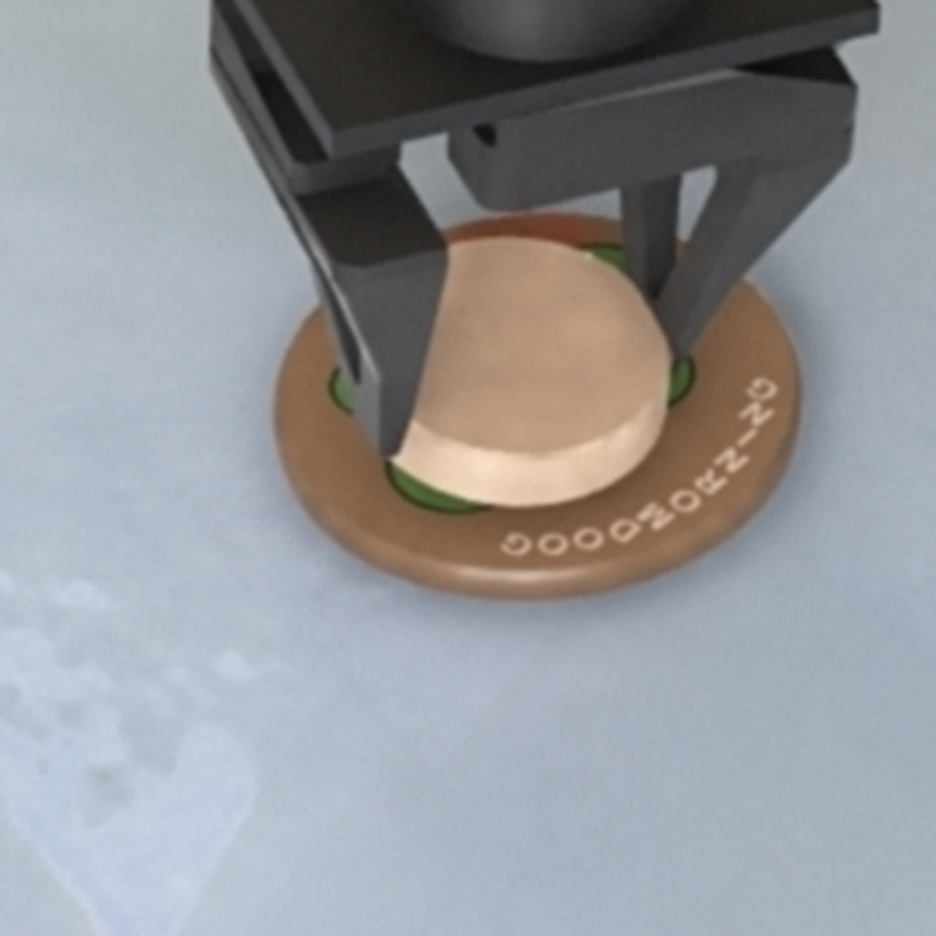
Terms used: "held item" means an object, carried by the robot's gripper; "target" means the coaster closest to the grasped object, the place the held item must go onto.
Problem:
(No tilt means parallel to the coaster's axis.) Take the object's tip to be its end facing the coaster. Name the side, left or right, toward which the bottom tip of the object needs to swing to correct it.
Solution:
right

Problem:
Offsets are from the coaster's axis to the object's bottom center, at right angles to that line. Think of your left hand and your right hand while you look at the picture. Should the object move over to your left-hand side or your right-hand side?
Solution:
It should move over to the right-hand side.

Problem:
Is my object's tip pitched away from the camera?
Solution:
Yes.

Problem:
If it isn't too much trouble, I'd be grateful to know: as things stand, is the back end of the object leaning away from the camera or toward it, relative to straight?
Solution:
Toward

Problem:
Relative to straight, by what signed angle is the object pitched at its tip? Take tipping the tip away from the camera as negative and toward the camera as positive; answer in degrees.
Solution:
-3°

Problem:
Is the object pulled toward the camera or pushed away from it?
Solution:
pulled
